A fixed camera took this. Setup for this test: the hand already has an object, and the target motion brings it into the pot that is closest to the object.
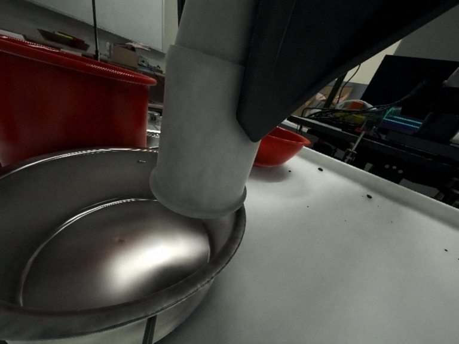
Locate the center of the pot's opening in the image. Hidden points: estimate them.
[141, 188]

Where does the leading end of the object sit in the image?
[201, 183]

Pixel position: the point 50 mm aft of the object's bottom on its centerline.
[227, 68]

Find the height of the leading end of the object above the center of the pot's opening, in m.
0.0049 m

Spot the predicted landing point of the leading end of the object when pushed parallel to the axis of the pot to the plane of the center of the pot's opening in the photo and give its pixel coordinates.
[199, 191]

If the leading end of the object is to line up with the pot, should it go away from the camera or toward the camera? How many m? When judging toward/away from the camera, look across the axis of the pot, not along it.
Toward, 0.0021 m

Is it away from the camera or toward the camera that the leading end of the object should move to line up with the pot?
Toward

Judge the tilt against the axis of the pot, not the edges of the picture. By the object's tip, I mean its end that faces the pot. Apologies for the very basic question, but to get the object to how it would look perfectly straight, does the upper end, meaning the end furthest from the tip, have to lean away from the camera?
Yes

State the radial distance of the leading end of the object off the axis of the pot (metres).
0.0264 m
